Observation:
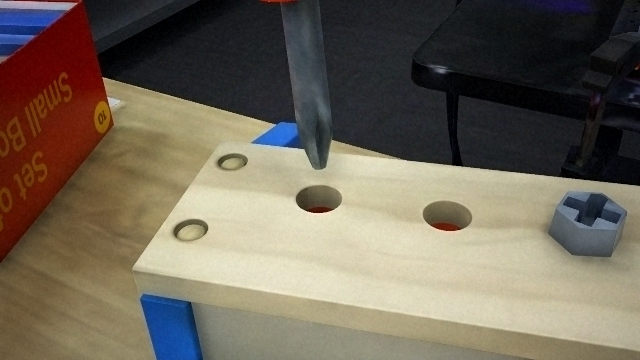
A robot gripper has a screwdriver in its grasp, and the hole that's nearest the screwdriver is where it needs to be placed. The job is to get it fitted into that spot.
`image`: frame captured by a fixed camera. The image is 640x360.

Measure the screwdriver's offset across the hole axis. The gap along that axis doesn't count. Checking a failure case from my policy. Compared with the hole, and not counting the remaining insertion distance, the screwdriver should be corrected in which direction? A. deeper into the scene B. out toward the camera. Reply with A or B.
A

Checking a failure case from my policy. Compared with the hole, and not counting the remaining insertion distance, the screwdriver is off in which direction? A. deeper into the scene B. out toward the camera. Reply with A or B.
B

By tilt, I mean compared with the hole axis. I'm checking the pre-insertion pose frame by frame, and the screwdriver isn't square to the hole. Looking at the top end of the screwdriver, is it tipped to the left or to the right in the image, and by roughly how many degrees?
To the left, about 4.2°

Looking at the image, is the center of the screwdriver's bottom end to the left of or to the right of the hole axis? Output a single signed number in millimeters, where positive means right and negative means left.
+0.6

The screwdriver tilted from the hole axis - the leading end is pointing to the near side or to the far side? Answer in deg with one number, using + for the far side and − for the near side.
-8.2

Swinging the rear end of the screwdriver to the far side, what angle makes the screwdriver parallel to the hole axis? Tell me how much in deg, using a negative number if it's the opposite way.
-8.2

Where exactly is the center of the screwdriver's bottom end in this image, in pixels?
(319, 167)

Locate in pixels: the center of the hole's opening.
(319, 198)

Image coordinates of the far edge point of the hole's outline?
(318, 184)

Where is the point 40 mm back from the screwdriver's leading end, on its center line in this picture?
(304, 38)

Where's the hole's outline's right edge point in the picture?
(342, 197)

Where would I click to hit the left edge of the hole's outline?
(295, 199)

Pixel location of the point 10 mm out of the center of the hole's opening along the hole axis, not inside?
(318, 172)

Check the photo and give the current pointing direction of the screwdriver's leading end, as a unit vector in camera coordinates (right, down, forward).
[0.11, 0.88, 0.46]

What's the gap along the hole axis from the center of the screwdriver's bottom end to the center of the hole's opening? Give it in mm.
13.6 mm

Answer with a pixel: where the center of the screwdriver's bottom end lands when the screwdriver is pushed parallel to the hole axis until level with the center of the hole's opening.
(320, 203)

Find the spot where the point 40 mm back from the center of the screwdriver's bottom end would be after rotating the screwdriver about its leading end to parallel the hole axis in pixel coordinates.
(315, 44)
